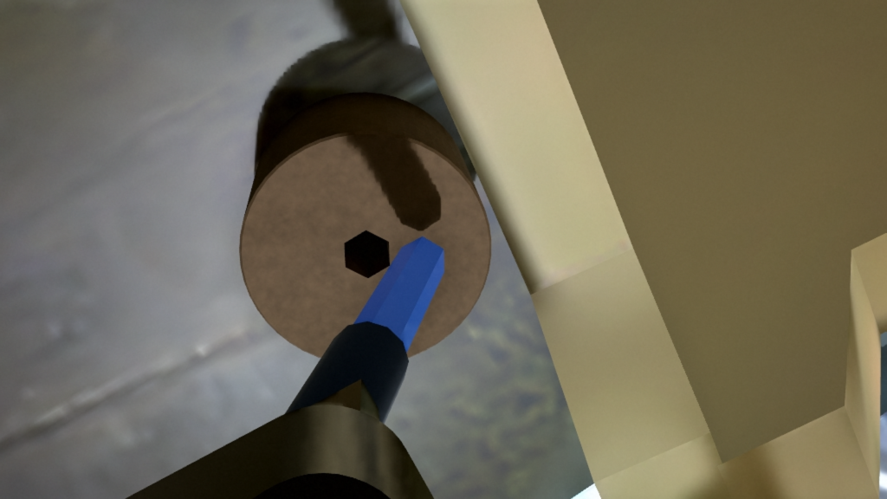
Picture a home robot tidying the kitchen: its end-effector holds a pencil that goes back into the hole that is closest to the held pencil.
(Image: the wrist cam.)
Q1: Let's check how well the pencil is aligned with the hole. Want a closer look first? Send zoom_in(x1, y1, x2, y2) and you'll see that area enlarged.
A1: zoom_in(240, 120, 500, 380)
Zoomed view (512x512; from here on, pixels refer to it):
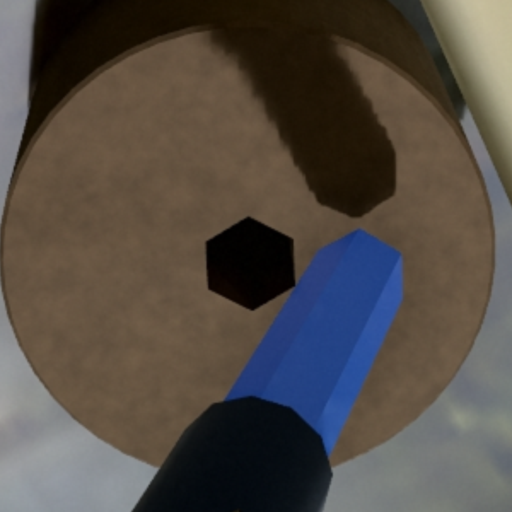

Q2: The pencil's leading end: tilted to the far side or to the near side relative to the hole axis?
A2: far side

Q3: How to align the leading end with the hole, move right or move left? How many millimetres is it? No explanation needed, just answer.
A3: 11 mm left

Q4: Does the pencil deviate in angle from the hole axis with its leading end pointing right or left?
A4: right

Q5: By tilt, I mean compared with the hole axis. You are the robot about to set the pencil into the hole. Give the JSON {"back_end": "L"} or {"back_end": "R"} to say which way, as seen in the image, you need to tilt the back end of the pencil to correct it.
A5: {"back_end": "R"}

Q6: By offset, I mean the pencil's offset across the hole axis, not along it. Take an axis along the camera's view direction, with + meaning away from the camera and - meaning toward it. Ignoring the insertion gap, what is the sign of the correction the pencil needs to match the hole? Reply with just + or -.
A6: +

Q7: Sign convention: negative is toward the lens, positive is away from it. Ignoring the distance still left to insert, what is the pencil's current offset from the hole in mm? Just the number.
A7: -3
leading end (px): (360, 274)
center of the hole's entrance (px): (250, 264)
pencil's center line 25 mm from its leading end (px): (308, 370)
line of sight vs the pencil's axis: 22°
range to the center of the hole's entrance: 20.4 cm
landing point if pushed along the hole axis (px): (349, 222)
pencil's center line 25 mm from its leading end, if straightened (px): (383, 383)
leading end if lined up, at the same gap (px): (254, 318)
